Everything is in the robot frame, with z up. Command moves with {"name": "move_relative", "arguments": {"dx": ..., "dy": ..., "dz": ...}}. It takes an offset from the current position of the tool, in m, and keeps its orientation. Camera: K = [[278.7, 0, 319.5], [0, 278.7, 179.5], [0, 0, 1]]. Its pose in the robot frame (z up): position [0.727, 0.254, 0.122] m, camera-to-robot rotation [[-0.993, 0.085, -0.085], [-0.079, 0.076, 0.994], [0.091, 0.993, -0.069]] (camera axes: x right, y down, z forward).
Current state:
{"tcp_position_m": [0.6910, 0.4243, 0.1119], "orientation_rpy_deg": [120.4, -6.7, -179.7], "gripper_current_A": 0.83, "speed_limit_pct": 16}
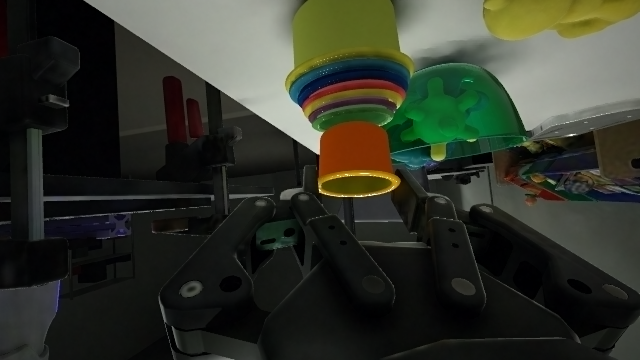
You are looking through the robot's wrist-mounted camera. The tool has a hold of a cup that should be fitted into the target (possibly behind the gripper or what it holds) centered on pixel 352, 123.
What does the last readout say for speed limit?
16%

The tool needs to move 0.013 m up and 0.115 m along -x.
{"name": "move_relative", "arguments": {"dx": -0.1150, "dy": 0.0000, "dz": 0.0130}}
